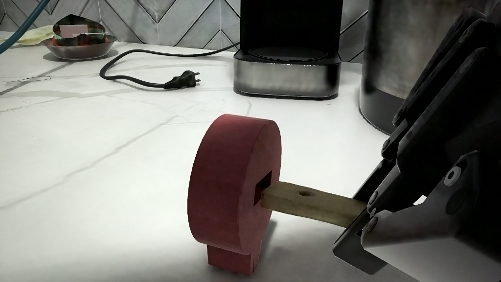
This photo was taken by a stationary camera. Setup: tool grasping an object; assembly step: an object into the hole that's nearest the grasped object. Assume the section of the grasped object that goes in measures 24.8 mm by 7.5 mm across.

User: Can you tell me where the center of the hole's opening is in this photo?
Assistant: [263, 187]
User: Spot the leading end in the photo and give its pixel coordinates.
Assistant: [267, 192]
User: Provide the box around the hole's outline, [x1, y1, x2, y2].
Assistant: [253, 169, 272, 206]
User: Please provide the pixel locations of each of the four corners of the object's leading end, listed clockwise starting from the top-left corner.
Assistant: [259, 192], [276, 179], [275, 192], [258, 206]
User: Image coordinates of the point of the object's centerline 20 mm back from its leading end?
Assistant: [305, 201]
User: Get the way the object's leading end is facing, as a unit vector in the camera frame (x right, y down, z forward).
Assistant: [-0.91, -0.16, 0.39]
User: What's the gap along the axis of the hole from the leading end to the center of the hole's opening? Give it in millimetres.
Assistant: 2.3 mm
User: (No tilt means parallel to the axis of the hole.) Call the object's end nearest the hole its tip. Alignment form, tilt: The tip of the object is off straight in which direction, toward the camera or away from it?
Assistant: The tip is off straight by 5° away from the camera.
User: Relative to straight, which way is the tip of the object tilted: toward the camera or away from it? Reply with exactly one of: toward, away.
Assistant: away
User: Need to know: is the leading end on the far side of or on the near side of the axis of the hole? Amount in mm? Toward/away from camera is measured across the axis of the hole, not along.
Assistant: far side, 2.3 mm
